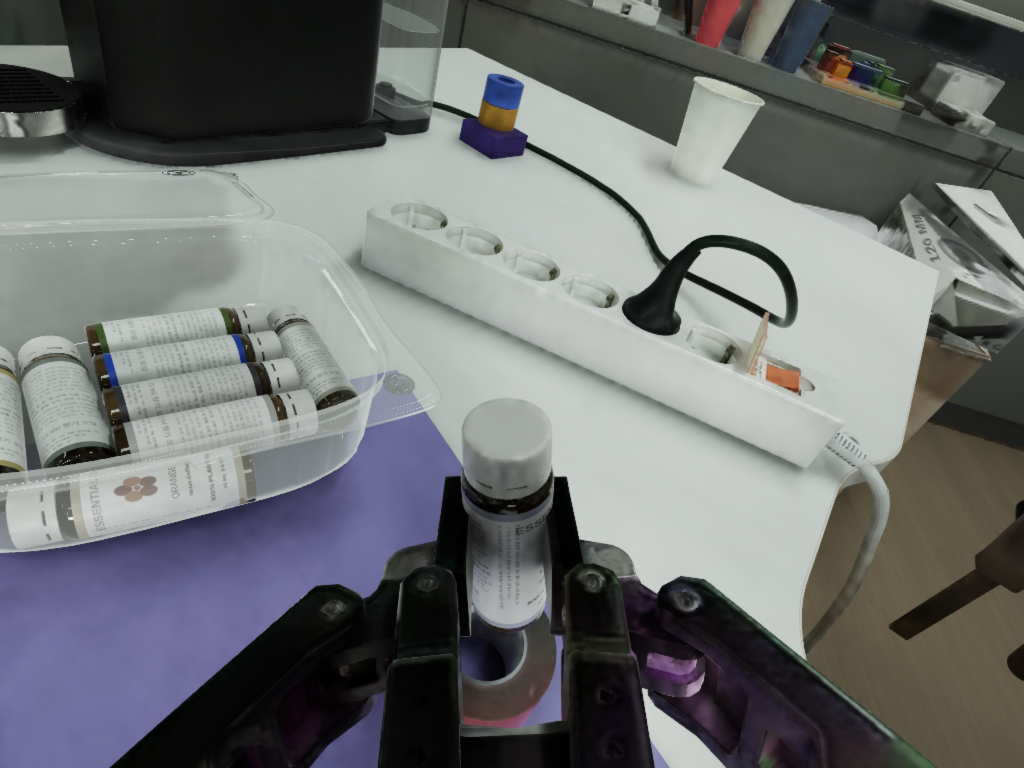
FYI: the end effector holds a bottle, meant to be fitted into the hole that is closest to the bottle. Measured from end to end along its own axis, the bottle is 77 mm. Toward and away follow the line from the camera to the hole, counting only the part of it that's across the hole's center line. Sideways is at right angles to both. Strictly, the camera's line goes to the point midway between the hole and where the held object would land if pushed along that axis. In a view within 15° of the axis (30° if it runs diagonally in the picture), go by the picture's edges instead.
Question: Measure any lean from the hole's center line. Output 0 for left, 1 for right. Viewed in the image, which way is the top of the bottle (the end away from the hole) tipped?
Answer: 0
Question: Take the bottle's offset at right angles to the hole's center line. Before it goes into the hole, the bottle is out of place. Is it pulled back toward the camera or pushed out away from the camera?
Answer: Pushed out
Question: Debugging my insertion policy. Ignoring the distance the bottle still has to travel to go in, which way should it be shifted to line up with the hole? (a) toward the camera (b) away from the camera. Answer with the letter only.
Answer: a
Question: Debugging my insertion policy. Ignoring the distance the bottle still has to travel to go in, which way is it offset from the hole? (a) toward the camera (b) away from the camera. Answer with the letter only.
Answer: b
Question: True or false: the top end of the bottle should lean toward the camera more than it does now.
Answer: False
